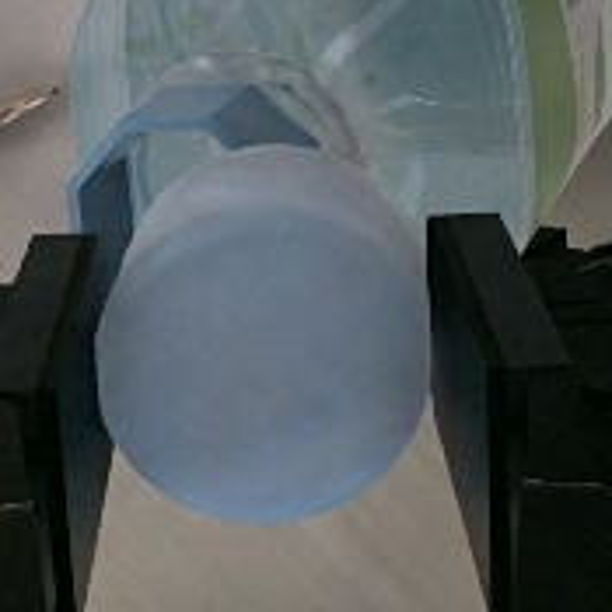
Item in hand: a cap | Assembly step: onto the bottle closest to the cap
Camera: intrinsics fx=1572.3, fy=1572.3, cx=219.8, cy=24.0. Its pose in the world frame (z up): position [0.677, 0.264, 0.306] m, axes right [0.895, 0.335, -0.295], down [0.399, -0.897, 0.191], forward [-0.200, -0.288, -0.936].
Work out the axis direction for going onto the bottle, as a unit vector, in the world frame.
[0.00, 0.00, -1.00]
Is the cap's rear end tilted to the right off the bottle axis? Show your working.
Leading end at (275, 291)
20 mm back along its center line: (280, 372)
If it were straight, that would be at (218, 367)
The difference has a component of 59.7 px to the right
At about 10.53 px/mm, that's 59.7 / 10.53 = 5.7 mm
Its rear end leans asin(5.7 / 20) = 17° that way, so its leading end points to the left
So: yes
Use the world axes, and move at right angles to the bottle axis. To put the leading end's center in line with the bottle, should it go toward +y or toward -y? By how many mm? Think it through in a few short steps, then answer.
Move to the right ≈ -13.6 mm, along [0.94, 0.35, 0.00]
Move toward the bottom of the picture ≈ -2.5 mm, along [0.35, -0.94, 0.00]
y: -13.6 × 0.35 + -2.5 × -0.94 = -2.4 mm
So: -y, 2.4 mm
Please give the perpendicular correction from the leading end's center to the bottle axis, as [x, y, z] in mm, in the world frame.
[-13.6, -2.4, 0.0]
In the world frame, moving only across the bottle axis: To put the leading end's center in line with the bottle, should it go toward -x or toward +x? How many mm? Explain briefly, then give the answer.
Move to the right ≈ -13.6 mm, along [0.94, 0.35, 0.00]
Move toward the bottom of the picture ≈ -2.5 mm, along [0.35, -0.94, 0.00]
x: -13.6 × 0.94 + -2.5 × 0.35 = -13.7 mm
So: -x, 13.7 mm
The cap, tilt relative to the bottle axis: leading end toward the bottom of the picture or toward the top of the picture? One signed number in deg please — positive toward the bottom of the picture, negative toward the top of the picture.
0
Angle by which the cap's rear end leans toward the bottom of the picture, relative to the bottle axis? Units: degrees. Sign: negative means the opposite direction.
0
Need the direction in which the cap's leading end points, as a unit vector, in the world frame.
[-0.27, -0.09, -0.96]
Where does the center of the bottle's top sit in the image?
(177, 229)
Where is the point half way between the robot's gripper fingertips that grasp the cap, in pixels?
(271, 340)
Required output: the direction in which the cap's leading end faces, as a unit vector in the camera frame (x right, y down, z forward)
[0.01, -0.21, 0.98]
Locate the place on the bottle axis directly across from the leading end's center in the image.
(151, 255)
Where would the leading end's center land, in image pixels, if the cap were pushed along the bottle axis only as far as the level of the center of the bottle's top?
(295, 264)
